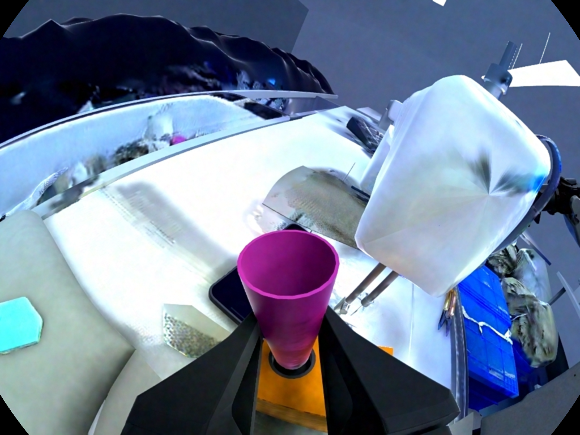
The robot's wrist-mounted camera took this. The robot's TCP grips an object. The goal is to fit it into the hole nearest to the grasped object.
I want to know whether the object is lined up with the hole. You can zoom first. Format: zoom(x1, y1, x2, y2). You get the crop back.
zoom(200, 270, 340, 410)
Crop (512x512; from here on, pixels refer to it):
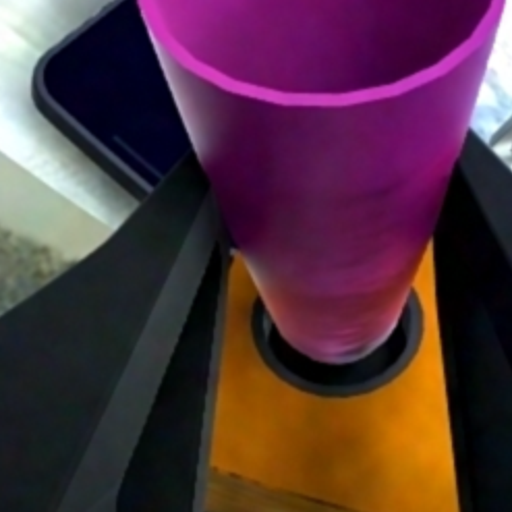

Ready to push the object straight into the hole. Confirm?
Yes. It's lined up and straight, so slide it straight in.

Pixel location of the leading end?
(336, 320)

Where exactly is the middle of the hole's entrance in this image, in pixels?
(337, 320)

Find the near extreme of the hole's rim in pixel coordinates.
(335, 386)

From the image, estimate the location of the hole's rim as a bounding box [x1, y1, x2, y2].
[263, 258, 411, 386]

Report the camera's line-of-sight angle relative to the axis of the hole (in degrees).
23 degrees

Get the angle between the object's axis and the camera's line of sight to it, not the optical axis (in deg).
24 degrees

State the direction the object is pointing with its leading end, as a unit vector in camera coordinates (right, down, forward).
[0.02, 0.85, 0.53]

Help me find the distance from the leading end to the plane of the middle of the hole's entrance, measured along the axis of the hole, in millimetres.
1.2 mm

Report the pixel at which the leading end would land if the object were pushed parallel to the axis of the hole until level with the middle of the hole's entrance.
(336, 322)
